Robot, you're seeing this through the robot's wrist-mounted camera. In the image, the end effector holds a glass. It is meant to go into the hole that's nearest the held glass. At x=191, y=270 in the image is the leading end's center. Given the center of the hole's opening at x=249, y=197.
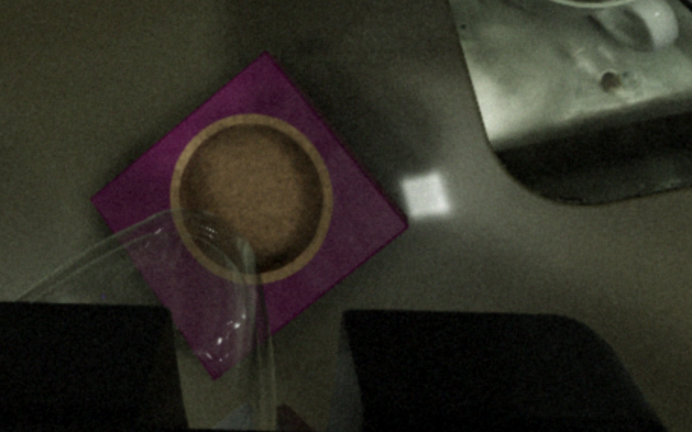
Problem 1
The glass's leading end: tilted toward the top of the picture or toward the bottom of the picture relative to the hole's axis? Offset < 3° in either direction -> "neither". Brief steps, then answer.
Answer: Leading end at x=191, y=270
20 mm back along its center line: x=173, y=307
If it were straight, that would be at x=169, y=286
The difference has a component of 21.3 px toward the bottom of the picture
At about 3.54 px/mm, that's 21.3 / 3.54 = 6.0 mm
Its back end leans asin(6.0 / 20) = 17° that way, so its leading end points toward the top of the picture
Final answer: Up
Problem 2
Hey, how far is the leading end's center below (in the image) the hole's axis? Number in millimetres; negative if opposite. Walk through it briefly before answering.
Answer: Leading end at x=191, y=270, hole at x=249, y=197
Gap along the axis ≈ 32.9 mm
Pushed straight in, it lands at x=218, y=249
Its miss has a component of 53.3 px toward the bottom of the picture
Scale that way ≈ 2.73 px/mm
Offset = 53.3 / 2.73 = 19.5 mm
Final answer: 19.5
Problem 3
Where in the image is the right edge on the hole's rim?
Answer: x=323, y=199
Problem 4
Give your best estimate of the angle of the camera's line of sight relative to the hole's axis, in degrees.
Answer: 15°
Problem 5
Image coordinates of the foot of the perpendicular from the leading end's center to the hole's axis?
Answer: x=226, y=210
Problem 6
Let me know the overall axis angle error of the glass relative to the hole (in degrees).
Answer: 18°
